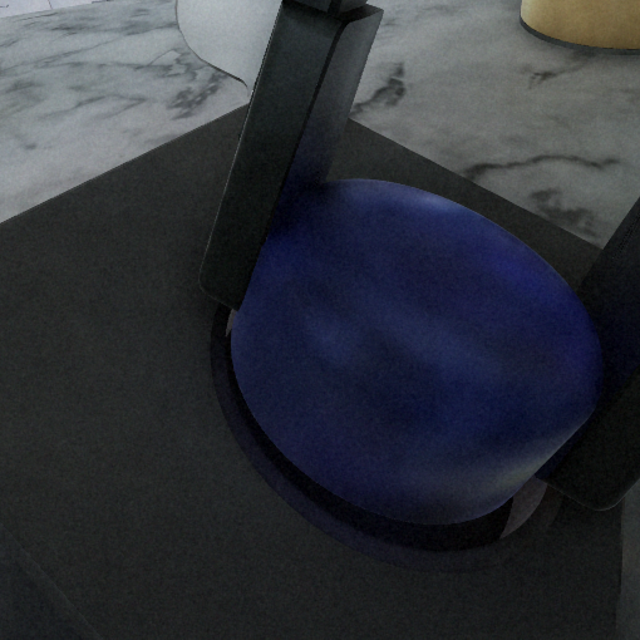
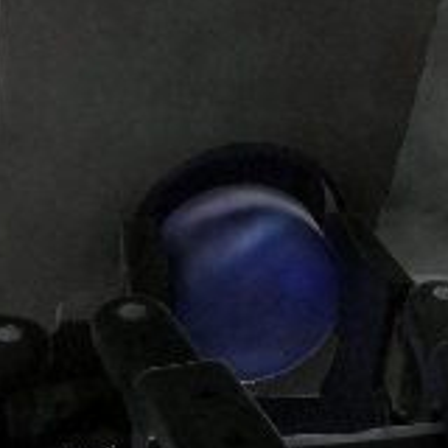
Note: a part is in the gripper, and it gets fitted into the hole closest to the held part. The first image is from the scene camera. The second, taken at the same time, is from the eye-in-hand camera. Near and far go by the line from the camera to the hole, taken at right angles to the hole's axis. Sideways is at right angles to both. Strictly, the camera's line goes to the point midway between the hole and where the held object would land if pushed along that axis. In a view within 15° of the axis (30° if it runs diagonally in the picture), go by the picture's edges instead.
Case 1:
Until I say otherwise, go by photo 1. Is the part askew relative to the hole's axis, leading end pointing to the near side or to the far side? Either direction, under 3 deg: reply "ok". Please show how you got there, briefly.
Leading end at (379, 362)
10 mm back along its center line: (409, 305)
If it were straight, that would be at (409, 310)
The difference has a component of 4.8 px to the far side
At about 5.67 px/mm, that's 4.8 / 5.67 = 0.8 mm
Its back end leans asin(0.8 / 10) = 5° that way, so its leading end points to the near side
Final answer: Near side

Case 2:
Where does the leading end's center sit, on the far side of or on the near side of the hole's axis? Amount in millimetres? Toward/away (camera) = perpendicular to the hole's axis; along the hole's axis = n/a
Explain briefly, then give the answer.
Photo 1: leading end at (379, 362), hole at (388, 361)
Photo 2: leading end at (234, 267), hole at (239, 244)
Let g be the gap along the axis, d the offset away from photo 1's camera, and s the offset to the right in photo 1
s ≈ -0.8 mm
In photo 1 it looks -0.7 mm out along the axis: 0.69 g + 0.73 d + 0.01 s = -0.7
In photo 2 it looks 4.2 mm out along the axis: 0.57 g - 0.73 d + 0.39 s = 4.2
Solving: g = 3.0 mm, d = -3.8 mm
Final answer: Near side, 3.8 mm
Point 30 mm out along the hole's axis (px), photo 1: (490, 186)
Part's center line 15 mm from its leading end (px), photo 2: (248, 304)
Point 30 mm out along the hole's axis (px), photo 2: (269, 332)
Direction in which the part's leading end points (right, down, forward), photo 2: [0.02, -0.37, 0.93]
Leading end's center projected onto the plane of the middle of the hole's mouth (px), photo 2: (232, 259)
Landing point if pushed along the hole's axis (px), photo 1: (371, 376)
